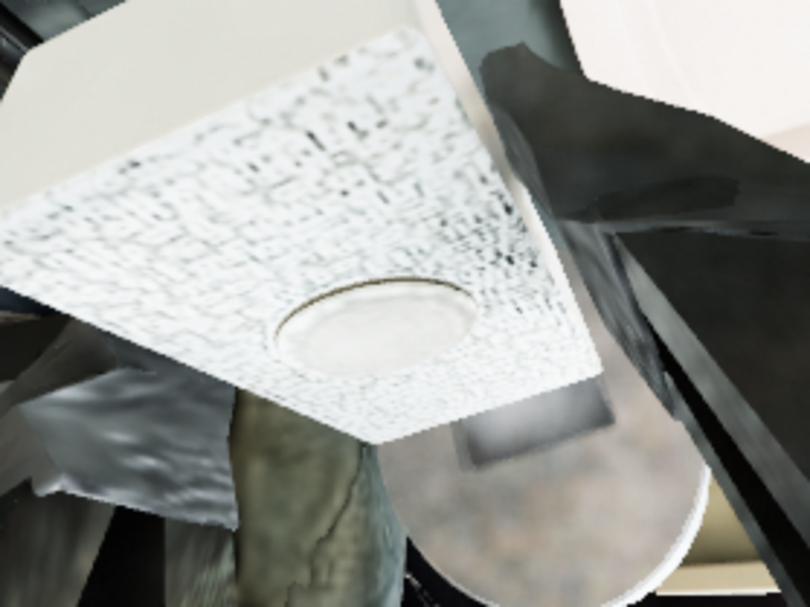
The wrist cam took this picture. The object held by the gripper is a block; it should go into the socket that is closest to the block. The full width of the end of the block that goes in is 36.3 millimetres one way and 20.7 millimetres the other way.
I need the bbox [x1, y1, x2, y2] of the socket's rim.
[439, 323, 617, 474]

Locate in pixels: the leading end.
(468, 342)

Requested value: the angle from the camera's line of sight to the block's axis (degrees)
24°

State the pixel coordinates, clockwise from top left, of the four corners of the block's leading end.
(359, 316), (553, 246), (605, 374), (374, 447)

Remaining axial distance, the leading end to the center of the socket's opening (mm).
65.4 mm

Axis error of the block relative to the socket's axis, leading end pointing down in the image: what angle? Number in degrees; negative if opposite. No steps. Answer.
0

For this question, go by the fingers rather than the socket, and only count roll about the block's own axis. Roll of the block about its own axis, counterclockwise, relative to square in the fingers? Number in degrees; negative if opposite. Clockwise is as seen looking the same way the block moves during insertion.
-2

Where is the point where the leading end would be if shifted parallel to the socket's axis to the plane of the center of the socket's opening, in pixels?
(555, 428)

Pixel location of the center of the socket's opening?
(520, 396)

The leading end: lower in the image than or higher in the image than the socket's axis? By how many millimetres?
lower, 7.9 mm

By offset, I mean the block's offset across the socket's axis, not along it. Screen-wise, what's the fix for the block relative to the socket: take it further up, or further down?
Take it further up on the screen.
